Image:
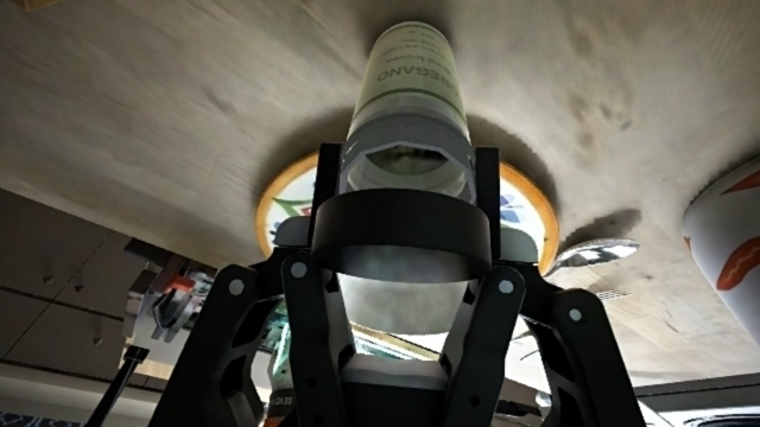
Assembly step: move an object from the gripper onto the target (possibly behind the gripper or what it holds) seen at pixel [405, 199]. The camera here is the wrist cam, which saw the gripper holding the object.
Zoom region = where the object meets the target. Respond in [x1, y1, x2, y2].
[240, 40, 520, 320]
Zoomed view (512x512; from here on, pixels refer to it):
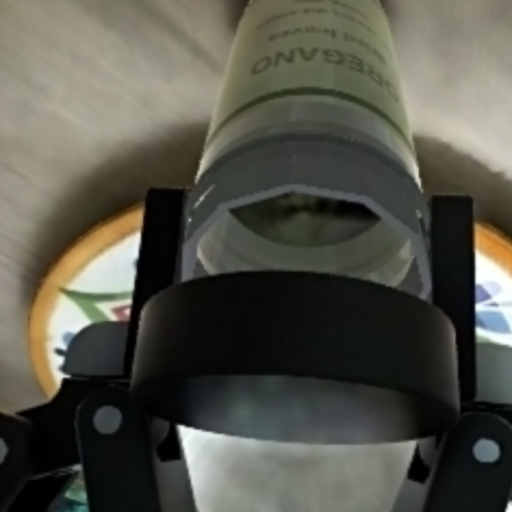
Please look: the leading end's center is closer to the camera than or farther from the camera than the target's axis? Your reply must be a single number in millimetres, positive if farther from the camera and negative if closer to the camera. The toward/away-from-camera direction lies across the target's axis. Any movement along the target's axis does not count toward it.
1
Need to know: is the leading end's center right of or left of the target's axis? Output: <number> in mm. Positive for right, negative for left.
-1
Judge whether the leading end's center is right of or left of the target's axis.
left
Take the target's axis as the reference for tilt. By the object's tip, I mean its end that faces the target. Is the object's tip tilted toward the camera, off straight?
Yes.
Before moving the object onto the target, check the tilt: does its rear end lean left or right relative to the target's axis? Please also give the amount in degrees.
0°
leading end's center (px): [294, 336]
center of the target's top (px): [301, 290]
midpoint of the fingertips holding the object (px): [307, 199]
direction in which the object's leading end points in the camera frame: [0.09, -0.92, 0.37]
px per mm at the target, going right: 5.6
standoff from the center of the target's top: 10 mm
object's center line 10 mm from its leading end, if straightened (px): [291, 386]
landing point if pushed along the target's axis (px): [297, 292]
